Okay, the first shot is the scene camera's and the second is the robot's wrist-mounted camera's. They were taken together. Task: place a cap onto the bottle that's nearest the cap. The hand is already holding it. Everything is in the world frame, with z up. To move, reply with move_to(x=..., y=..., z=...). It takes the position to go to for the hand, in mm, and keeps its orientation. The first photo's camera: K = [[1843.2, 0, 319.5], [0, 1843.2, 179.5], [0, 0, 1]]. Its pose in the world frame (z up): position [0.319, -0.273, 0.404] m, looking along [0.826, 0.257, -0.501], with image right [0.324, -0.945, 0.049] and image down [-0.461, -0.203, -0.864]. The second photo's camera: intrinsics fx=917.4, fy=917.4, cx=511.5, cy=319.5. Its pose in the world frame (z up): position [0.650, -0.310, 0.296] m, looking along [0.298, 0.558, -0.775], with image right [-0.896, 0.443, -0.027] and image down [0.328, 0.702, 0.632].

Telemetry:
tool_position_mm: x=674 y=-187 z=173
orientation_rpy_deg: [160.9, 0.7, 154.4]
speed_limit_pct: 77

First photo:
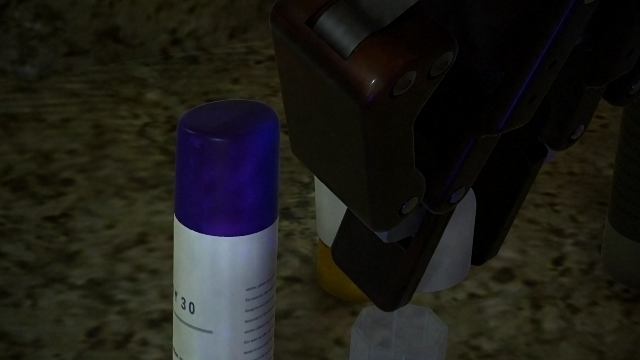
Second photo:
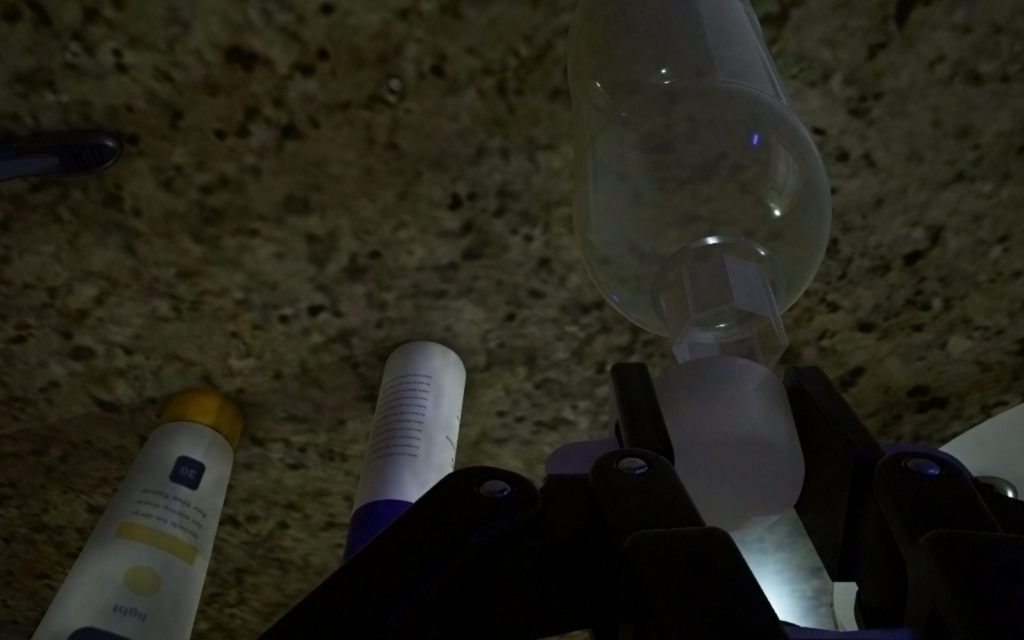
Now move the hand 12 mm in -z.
move_to(x=674, y=-187, z=161)
